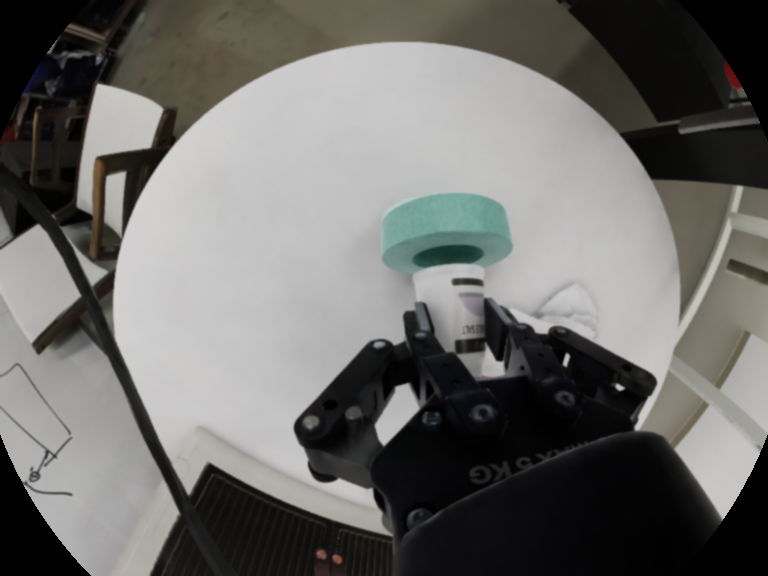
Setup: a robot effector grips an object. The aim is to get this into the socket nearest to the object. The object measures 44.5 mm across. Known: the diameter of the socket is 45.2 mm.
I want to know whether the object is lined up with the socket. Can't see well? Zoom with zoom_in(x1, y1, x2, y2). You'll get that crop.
zoom_in(410, 230, 560, 380)
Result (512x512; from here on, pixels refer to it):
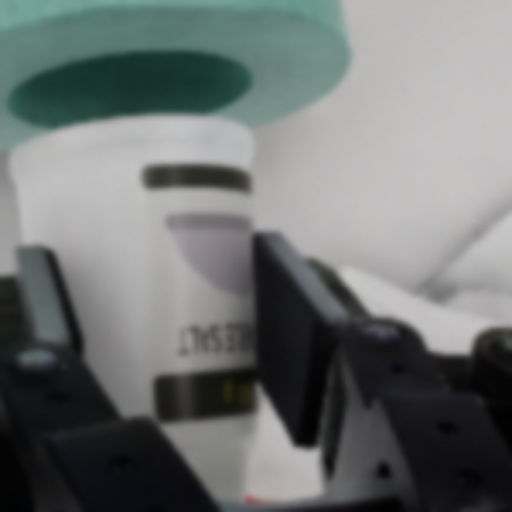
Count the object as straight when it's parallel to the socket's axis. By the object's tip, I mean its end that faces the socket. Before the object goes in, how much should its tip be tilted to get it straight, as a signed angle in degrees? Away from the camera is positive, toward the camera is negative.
+2.4°
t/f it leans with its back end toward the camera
false
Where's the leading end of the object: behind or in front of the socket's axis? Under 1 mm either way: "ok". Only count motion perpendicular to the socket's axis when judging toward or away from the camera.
Behind
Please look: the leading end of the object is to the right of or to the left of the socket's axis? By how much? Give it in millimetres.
0.8 mm left
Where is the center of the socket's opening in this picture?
[130, 95]
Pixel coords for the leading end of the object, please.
[130, 144]
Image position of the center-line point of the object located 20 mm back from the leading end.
[139, 255]
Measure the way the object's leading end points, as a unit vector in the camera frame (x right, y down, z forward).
[-0.04, -0.98, 0.18]
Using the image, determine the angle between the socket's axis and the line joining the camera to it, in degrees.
72.3
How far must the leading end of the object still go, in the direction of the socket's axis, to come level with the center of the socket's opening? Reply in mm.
8.3 mm
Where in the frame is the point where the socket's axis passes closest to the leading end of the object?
[134, 140]
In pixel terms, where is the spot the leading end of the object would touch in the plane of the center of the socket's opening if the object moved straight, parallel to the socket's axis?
[126, 100]
